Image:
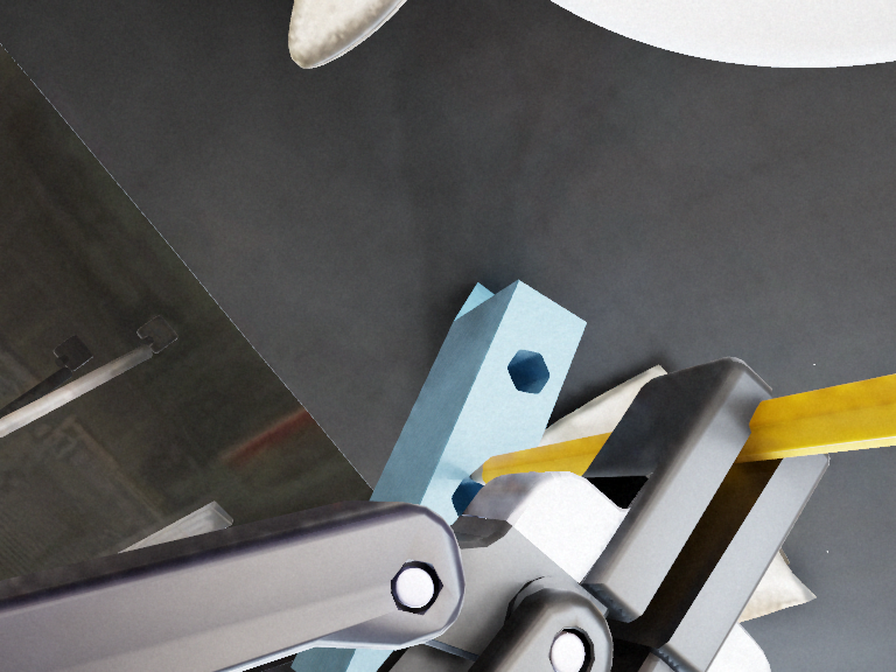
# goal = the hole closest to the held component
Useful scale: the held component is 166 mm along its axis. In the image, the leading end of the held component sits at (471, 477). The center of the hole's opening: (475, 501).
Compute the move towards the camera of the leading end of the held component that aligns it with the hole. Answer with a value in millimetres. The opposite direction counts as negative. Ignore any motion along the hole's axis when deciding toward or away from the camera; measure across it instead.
-1

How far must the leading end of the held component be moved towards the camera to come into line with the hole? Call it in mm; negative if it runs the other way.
-1

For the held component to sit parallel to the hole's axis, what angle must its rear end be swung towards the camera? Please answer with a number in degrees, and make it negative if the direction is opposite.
1

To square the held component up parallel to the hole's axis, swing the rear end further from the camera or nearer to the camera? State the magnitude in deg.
Nearer, 1°

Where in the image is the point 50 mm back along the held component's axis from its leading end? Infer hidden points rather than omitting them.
(584, 459)

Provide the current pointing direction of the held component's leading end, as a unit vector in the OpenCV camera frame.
[-0.39, 0.23, 0.89]

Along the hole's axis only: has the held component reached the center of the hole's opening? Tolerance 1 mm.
Yes

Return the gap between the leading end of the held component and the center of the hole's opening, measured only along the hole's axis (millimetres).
1 mm

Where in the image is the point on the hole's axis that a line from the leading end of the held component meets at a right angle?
(476, 501)

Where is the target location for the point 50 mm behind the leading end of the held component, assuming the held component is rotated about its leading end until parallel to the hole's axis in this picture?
(580, 459)

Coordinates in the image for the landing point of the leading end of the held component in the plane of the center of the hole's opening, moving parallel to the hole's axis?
(470, 477)
